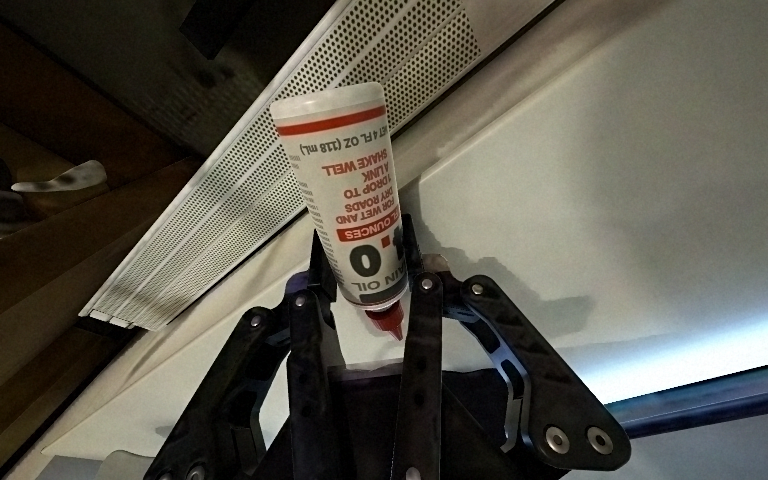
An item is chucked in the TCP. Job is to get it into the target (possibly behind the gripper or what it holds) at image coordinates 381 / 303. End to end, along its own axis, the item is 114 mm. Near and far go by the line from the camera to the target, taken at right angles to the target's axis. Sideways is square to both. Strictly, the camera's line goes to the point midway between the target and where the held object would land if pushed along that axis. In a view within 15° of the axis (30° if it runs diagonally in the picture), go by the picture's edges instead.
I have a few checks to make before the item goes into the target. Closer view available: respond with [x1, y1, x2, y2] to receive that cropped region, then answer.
[300, 220, 430, 350]
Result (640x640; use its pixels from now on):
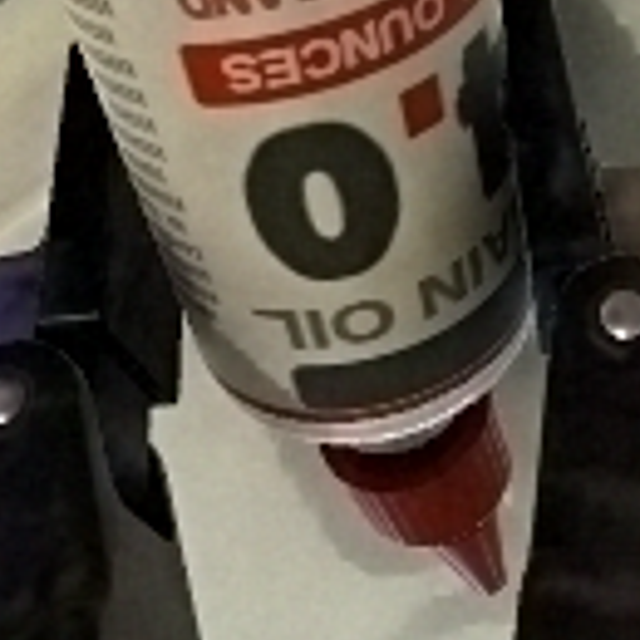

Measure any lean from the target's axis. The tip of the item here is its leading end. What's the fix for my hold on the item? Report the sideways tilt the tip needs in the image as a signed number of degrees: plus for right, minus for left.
9°
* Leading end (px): [392, 394]
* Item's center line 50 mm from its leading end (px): [311, 82]
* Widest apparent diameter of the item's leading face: 145 px
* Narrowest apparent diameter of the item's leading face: 111 px
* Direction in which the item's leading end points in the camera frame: [0.16, 0.81, 0.56]
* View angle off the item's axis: 42°
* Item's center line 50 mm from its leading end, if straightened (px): [242, 106]
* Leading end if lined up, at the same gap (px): [394, 394]
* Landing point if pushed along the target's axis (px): [400, 409]
